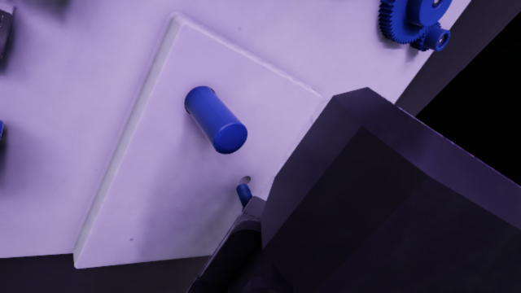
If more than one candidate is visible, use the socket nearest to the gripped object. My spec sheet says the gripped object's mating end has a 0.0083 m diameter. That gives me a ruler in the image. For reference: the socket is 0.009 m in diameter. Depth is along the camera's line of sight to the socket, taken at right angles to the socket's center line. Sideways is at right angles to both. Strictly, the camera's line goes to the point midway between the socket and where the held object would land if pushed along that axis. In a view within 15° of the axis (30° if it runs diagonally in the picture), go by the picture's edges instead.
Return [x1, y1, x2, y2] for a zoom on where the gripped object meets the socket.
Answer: [190, 140, 290, 240]
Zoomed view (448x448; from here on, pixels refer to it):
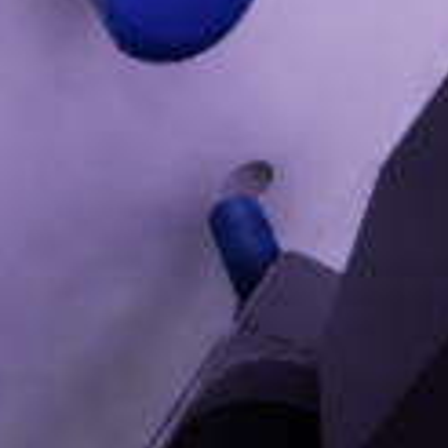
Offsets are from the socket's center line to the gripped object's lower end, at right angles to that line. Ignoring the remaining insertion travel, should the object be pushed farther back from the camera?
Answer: Yes.
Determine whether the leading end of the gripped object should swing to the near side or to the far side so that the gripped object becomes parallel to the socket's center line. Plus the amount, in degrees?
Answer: near side, 8°
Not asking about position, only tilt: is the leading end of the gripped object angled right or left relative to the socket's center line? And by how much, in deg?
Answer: right, 8°
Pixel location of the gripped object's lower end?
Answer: (234,214)
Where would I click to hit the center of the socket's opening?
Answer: (247,184)
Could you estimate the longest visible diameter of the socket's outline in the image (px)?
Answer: 59 px
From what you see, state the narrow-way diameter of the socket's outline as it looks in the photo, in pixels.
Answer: 36 px
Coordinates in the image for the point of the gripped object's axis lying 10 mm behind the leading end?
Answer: (255,261)
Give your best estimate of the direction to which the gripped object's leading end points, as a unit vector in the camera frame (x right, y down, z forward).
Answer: [-0.34, -0.54, 0.77]
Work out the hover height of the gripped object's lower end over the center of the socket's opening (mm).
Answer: 7 mm
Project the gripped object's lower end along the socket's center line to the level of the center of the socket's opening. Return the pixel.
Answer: (213,184)
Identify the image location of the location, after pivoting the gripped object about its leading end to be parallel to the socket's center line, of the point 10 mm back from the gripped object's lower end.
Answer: (267,260)
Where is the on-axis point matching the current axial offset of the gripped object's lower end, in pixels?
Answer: (269,214)
